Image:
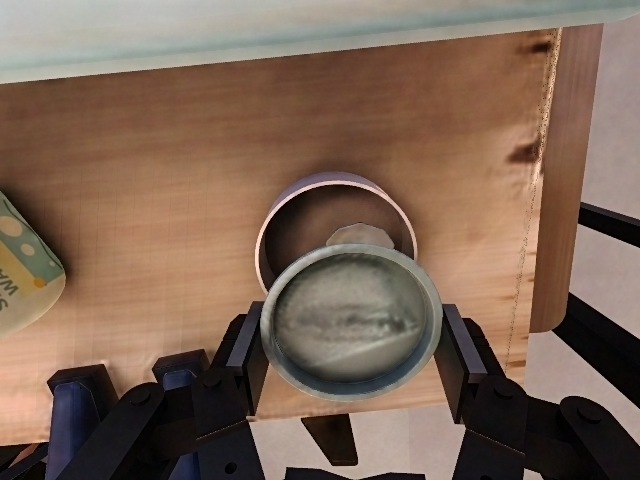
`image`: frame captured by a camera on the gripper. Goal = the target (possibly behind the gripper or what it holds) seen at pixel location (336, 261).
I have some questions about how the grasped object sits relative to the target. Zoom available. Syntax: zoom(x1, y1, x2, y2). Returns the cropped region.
zoom(160, 100, 490, 430)
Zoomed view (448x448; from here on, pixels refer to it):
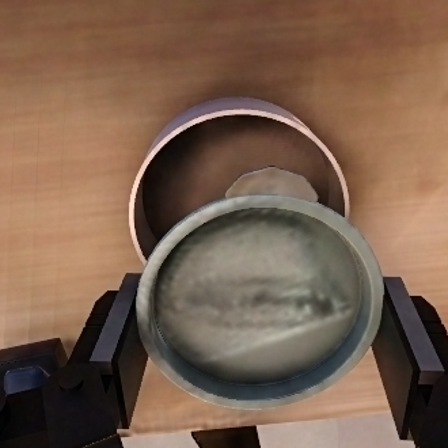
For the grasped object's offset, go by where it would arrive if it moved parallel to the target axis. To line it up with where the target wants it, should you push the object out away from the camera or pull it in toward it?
Pull in
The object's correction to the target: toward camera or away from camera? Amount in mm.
Toward camera, 20.1 mm.
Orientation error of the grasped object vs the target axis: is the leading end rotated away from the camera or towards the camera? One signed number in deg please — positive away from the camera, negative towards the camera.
-1
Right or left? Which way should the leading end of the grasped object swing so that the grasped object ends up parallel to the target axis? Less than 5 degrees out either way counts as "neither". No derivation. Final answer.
neither
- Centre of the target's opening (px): [239, 219]
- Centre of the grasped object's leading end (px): [257, 294]
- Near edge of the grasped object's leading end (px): [241, 201]
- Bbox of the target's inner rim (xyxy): [134, 115, 344, 309]
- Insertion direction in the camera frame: [-0.02, -0.32, 0.95]
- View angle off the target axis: 23 degrees
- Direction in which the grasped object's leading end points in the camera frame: [-0.04, -0.34, 0.94]
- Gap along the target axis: 7.8 mm
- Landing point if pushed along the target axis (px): [254, 280]
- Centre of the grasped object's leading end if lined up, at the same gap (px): [241, 230]
